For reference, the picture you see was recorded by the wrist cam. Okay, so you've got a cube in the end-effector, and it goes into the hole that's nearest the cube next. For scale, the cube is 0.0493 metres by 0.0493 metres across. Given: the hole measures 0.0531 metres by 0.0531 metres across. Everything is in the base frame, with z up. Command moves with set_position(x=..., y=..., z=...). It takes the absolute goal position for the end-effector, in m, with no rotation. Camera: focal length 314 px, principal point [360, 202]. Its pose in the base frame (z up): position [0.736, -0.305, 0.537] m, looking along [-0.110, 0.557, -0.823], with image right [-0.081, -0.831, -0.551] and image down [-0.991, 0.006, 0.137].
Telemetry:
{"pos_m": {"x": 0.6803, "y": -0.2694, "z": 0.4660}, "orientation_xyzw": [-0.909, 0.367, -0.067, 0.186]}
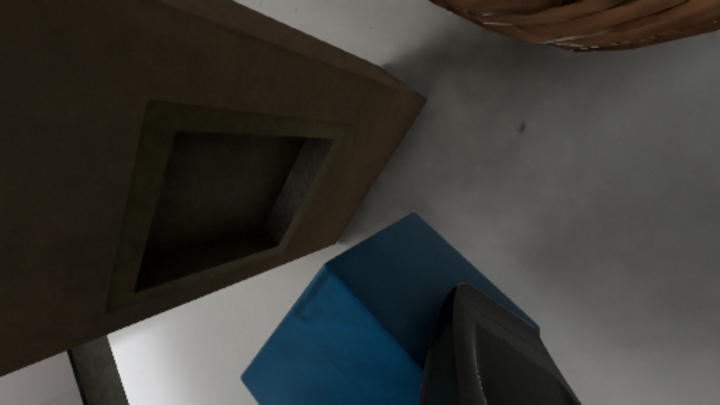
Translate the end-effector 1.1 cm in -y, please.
set_position(x=0.6803, y=-0.2804, z=0.4660)
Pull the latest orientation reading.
[-0.909, 0.367, -0.067, 0.186]
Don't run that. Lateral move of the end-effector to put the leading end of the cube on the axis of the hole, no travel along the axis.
set_position(x=0.6815, y=-0.2704, z=0.4747)
